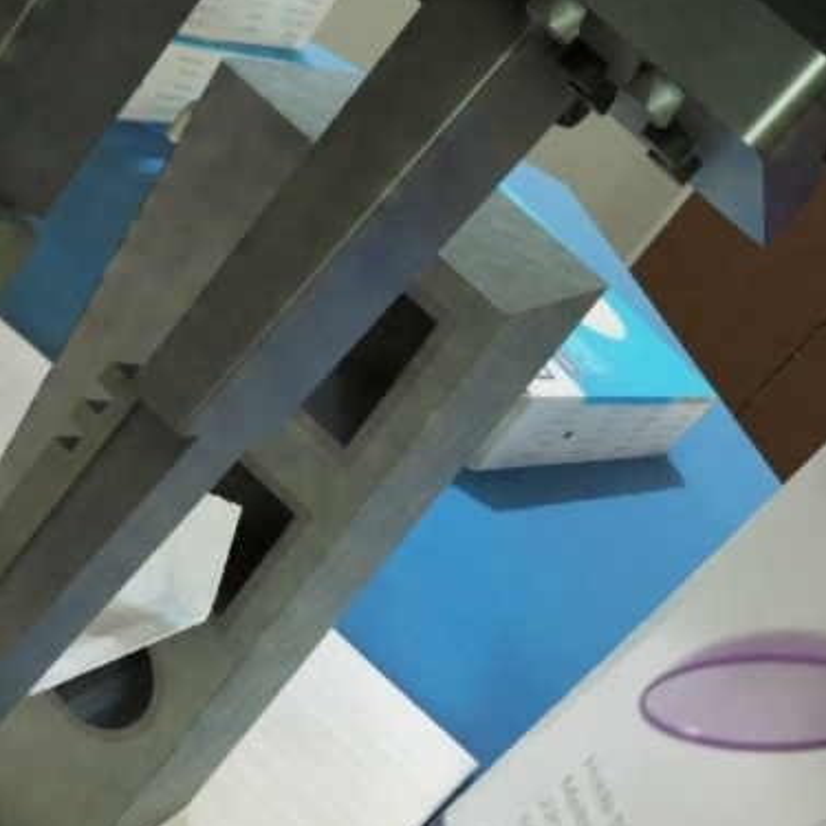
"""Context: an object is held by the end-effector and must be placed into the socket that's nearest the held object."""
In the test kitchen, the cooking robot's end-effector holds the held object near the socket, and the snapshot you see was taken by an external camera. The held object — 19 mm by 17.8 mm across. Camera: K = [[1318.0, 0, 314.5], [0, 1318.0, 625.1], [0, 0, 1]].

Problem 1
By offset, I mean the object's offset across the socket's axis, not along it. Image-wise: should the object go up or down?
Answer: Up
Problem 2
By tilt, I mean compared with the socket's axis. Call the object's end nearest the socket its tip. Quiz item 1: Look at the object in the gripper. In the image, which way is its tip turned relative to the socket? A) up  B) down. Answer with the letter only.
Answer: B
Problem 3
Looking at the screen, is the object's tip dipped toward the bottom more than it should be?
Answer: Yes
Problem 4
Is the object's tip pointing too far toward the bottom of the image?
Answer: Yes
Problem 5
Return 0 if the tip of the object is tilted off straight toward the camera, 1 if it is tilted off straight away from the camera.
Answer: 1
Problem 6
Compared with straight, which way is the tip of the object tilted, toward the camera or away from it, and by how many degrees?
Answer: Away from the camera, 7°
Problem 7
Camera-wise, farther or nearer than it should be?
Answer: Farther
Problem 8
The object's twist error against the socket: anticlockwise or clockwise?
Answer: The twist error is anticlockwise.
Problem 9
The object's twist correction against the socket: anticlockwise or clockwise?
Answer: The twist correction is clockwise.
